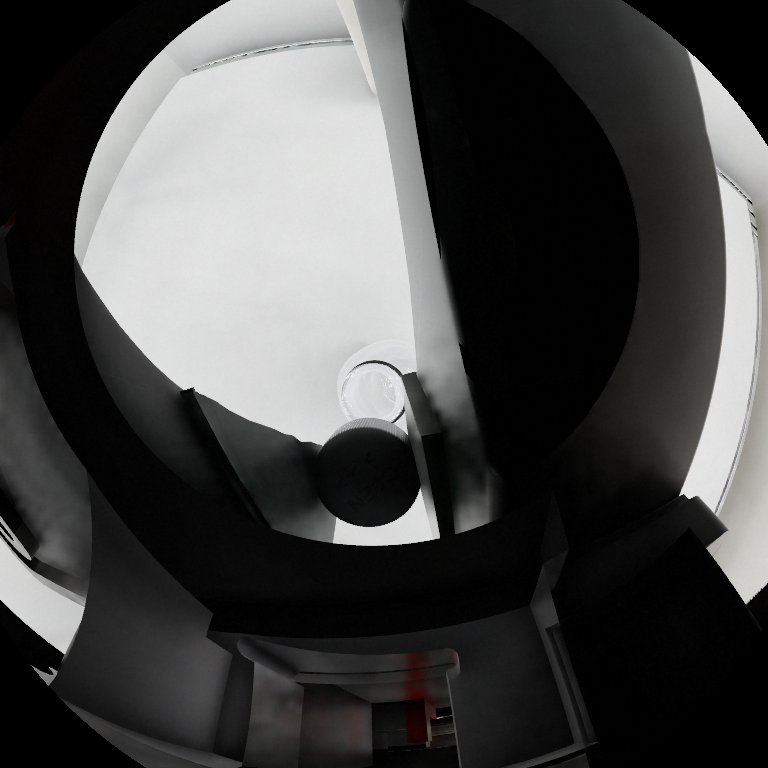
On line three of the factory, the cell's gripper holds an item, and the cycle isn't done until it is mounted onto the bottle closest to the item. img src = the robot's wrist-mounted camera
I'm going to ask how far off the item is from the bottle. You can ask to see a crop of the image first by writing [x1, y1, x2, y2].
[230, 260, 470, 500]
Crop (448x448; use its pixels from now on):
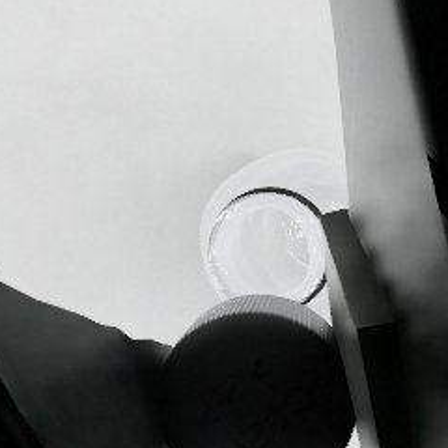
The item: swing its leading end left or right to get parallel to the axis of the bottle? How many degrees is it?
Right, 6°
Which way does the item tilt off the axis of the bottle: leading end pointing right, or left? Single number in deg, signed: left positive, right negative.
6
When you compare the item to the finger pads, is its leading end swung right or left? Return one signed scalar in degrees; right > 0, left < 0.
0
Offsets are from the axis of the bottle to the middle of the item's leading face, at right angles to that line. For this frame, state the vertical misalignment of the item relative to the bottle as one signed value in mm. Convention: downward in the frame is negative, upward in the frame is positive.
-18.4 mm
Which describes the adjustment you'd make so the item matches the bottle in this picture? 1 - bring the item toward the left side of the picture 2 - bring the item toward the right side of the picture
1
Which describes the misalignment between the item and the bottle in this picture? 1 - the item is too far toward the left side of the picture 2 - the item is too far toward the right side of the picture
2
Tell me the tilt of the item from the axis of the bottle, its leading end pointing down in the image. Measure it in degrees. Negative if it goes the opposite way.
-2
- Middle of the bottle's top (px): [259, 256]
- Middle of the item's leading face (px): [261, 382]
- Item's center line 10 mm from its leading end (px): [256, 403]
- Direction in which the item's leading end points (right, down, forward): [0.04, -0.07, 1.00]
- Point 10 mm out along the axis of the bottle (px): [249, 260]
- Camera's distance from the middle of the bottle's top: 12.5 cm
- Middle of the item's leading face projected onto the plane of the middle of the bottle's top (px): [287, 341]
